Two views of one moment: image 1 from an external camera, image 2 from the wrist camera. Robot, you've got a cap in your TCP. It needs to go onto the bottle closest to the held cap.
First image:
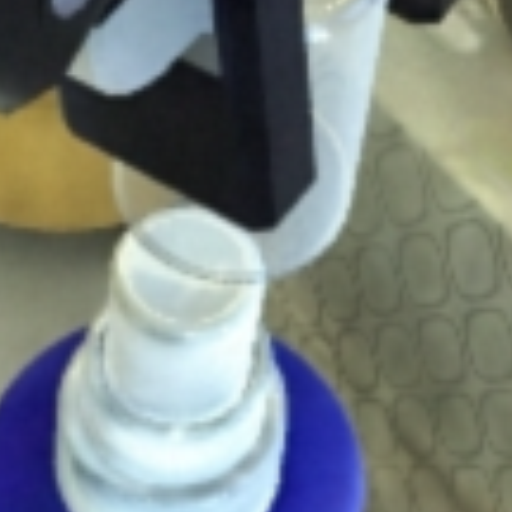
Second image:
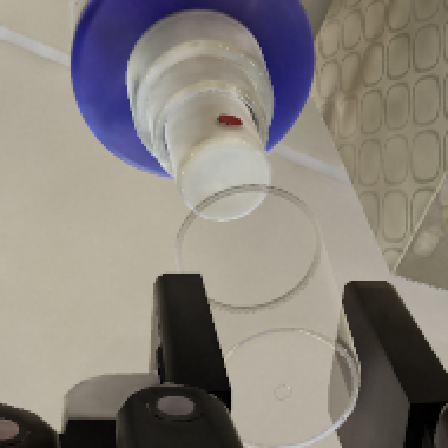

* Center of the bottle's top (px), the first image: (187, 268)
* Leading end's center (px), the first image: (232, 178)
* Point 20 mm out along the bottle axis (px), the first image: (193, 160)
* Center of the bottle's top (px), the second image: (225, 180)
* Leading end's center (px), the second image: (248, 249)
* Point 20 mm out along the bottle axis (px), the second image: (240, 236)
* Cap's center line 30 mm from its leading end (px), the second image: (275, 361)
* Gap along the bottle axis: 17.9 mm
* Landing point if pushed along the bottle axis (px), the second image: (233, 198)
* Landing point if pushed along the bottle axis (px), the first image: (223, 273)
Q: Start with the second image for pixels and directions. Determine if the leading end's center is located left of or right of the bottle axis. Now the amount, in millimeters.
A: Right, 0.6 mm
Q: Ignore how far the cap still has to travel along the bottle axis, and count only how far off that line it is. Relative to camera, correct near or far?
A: Near
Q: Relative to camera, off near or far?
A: Far
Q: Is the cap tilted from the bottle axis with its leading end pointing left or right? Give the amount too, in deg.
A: Right, 1°
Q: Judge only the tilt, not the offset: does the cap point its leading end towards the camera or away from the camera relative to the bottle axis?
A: Towards
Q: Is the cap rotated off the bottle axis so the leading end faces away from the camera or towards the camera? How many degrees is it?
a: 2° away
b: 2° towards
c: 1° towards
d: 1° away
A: b
